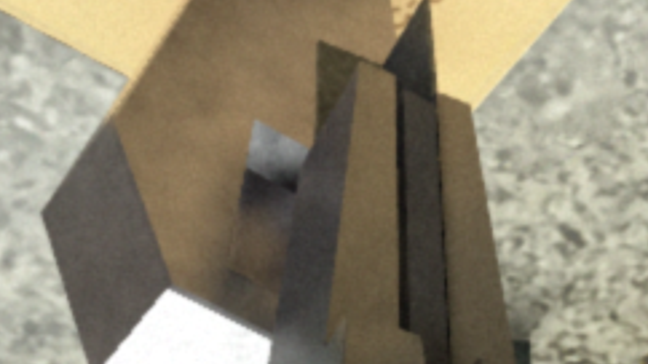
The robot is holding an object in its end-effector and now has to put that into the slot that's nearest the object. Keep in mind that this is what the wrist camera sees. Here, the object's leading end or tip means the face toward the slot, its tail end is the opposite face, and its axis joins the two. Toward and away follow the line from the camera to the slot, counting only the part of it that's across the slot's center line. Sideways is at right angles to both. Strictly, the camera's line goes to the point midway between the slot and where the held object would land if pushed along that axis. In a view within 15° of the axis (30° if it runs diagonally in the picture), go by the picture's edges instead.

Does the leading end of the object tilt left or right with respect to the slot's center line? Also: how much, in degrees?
right, 8°

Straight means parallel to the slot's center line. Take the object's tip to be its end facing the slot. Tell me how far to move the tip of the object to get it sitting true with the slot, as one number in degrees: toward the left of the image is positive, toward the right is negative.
8°

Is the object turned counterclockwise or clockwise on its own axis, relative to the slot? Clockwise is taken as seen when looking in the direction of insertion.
counterclockwise

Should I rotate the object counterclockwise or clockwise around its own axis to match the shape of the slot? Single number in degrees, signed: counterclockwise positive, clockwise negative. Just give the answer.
-2

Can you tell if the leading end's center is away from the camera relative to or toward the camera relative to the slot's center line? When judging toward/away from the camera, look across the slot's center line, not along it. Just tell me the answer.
away

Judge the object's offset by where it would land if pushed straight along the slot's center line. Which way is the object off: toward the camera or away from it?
Away from the camera, 6.8 mm.

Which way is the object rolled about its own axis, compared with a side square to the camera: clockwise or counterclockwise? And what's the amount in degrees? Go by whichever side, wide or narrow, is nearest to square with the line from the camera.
counterclockwise, 18°

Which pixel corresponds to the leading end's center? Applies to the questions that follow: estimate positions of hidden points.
(351, 117)

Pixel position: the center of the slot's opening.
(282, 210)

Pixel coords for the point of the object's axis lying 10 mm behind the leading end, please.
(390, 52)

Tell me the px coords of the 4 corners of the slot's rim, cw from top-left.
(254, 118), (330, 160), (313, 311), (227, 267)

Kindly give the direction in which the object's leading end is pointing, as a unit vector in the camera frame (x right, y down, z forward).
[-0.45, 0.76, 0.47]

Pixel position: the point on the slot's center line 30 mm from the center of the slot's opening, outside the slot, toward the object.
(431, 35)

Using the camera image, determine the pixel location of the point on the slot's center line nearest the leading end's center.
(336, 146)

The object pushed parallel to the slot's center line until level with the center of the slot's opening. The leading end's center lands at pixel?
(298, 179)

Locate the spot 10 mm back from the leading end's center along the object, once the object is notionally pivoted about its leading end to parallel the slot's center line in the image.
(400, 60)

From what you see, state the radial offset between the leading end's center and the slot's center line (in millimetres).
6.9 mm
